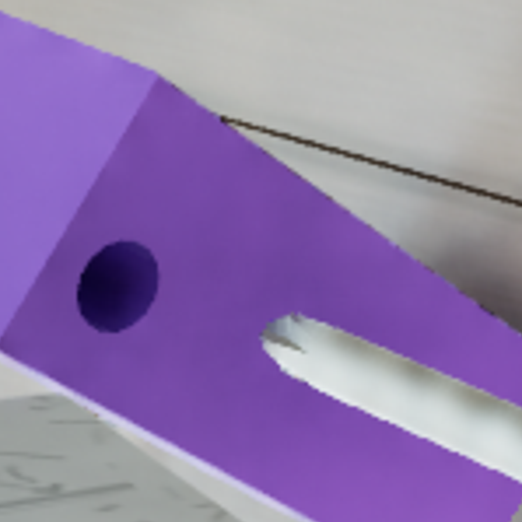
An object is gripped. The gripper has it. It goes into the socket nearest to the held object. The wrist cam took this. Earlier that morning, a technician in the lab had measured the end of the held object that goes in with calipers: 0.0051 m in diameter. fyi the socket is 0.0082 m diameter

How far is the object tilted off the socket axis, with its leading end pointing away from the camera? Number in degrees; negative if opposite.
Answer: -1

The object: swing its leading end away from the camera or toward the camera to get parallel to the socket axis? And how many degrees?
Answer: away, 1 degree

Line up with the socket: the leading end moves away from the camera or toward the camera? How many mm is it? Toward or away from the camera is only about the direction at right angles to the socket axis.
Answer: toward, 2.0 mm

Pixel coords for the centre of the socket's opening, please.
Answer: (118, 286)

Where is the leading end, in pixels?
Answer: (267, 332)

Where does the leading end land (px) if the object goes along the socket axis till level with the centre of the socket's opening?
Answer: (144, 276)

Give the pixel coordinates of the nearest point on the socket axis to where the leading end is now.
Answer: (241, 343)

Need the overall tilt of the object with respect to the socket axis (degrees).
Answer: 1 degree
